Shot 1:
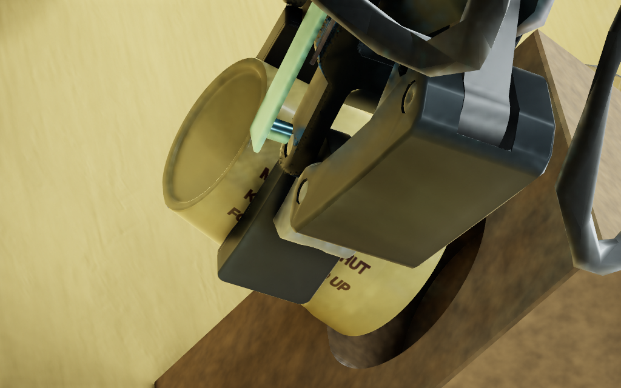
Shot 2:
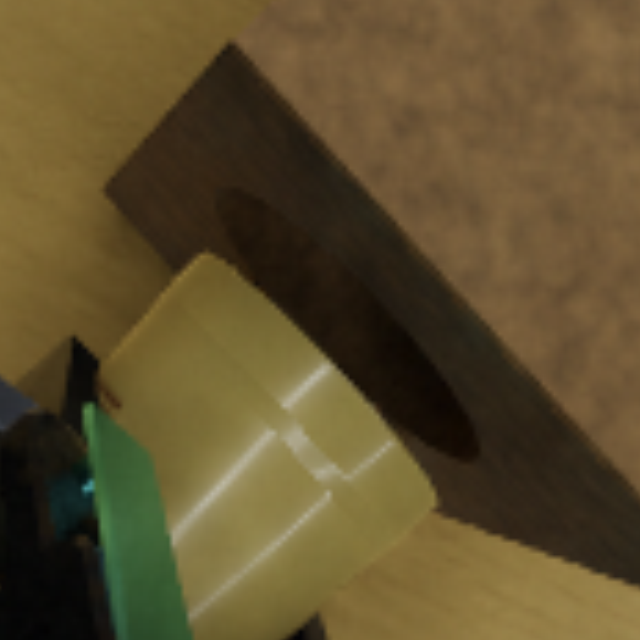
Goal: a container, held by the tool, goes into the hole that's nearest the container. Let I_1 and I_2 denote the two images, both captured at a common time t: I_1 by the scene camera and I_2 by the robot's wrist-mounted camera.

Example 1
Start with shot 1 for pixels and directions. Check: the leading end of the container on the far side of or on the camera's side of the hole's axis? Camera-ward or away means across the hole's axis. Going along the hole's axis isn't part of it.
Camera's side

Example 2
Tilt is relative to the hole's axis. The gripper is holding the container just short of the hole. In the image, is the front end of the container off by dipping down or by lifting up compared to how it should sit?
up

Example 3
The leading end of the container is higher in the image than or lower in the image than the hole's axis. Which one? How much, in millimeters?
Higher, 2.9 mm

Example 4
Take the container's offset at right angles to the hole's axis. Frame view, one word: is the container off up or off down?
up

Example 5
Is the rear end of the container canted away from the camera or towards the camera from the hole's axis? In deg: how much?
Away, 1°
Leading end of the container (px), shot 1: (392, 243)
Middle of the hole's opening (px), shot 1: (404, 266)
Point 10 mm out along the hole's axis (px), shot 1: (372, 245)
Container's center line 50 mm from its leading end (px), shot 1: (216, 141)
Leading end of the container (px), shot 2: (316, 375)
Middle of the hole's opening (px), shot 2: (339, 324)
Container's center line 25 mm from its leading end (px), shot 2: (178, 512)
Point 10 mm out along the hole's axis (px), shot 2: (289, 375)
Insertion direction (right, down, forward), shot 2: [0.71, -0.63, 0.30]
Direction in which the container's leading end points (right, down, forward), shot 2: [0.72, -0.65, 0.24]
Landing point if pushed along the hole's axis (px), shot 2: (357, 334)
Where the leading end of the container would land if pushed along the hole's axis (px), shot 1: (418, 260)
